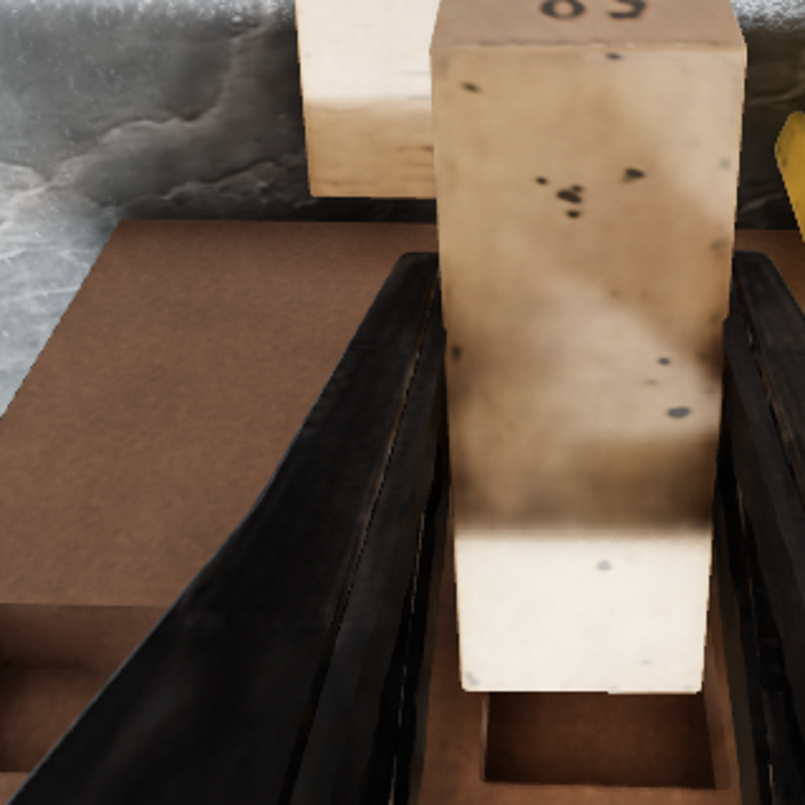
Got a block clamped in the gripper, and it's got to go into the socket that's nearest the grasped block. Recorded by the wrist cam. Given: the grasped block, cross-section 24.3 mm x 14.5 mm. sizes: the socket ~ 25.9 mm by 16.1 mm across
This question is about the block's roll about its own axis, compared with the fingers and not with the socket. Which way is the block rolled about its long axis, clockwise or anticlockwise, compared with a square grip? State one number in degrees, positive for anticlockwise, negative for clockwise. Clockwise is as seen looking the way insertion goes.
1
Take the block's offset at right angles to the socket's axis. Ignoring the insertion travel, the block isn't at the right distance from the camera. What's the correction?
Bring it closer to the camera.
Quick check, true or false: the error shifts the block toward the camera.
False
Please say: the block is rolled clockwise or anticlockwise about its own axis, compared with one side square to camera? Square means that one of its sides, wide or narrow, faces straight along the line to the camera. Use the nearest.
Anticlockwise
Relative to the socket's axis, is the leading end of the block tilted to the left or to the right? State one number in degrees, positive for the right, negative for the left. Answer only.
1
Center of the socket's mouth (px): [601, 695]
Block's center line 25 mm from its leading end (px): [580, 446]
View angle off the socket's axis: 29 deg
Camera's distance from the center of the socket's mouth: 14.3 cm
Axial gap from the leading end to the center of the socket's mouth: 9.9 mm
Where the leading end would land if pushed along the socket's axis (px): [577, 677]
